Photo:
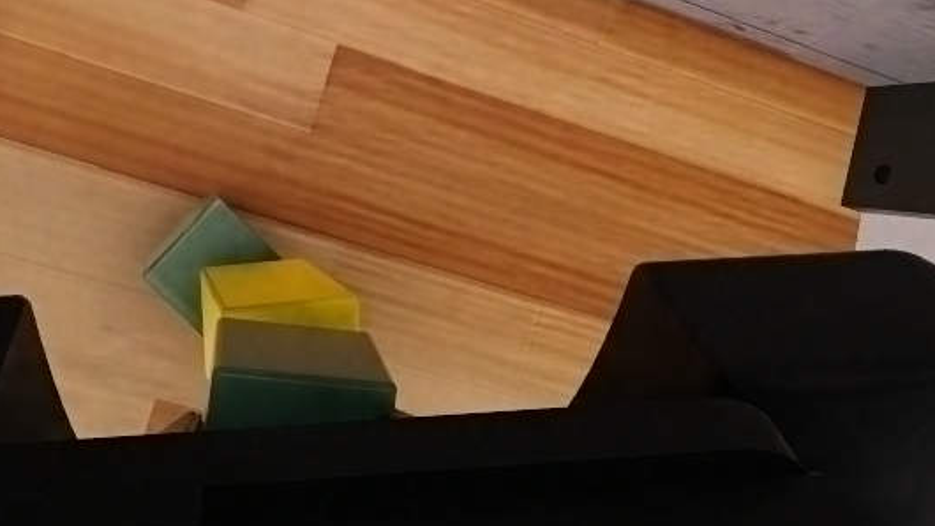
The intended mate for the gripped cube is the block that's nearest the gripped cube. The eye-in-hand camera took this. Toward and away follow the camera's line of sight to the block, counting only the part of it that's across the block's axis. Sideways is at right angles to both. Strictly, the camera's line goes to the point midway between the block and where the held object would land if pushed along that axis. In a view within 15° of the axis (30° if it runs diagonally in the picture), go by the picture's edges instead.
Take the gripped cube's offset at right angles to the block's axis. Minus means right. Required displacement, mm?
-4 mm

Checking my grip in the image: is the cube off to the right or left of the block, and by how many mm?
Left, 4 mm

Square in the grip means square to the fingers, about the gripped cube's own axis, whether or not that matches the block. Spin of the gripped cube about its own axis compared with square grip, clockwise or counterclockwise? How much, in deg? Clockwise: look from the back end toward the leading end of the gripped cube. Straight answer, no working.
9 degrees clockwise

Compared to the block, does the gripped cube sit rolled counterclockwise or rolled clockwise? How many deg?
10 degrees clockwise

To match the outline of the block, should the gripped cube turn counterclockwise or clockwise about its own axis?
counterclockwise

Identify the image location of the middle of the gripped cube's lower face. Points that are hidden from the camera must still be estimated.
(285, 399)

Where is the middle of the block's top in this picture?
(295, 373)

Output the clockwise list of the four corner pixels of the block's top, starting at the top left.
(221, 309), (359, 295), (368, 436), (229, 454)

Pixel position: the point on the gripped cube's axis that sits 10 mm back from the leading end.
(288, 420)

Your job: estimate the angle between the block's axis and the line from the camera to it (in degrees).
18

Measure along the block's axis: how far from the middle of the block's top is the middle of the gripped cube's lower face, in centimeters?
1.2 cm

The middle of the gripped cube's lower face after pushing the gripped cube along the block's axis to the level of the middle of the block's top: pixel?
(275, 382)
